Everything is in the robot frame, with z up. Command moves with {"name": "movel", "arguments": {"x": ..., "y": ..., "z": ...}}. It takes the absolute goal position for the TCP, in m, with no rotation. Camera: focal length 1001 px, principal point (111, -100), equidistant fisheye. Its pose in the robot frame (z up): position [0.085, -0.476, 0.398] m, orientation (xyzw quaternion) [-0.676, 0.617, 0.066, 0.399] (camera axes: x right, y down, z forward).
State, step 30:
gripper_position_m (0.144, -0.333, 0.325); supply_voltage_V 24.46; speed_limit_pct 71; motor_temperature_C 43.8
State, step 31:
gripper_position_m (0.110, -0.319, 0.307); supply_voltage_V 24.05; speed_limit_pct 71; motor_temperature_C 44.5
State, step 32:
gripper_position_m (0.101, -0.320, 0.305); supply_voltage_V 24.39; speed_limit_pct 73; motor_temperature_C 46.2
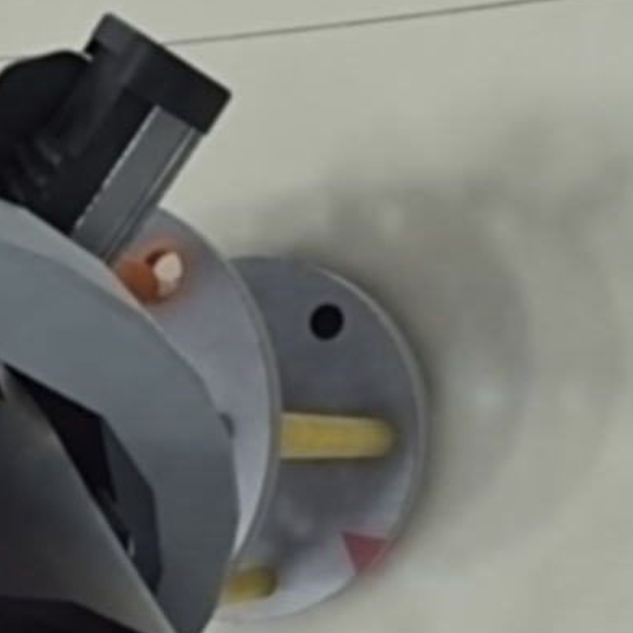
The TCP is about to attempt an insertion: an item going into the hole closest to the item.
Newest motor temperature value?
46.2 C
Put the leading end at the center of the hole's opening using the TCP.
{"name": "movel", "arguments": {"x": 0.106, "y": -0.322, "z": 0.304}}
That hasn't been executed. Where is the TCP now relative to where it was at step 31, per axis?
(-0.009, -0.001, -0.002)
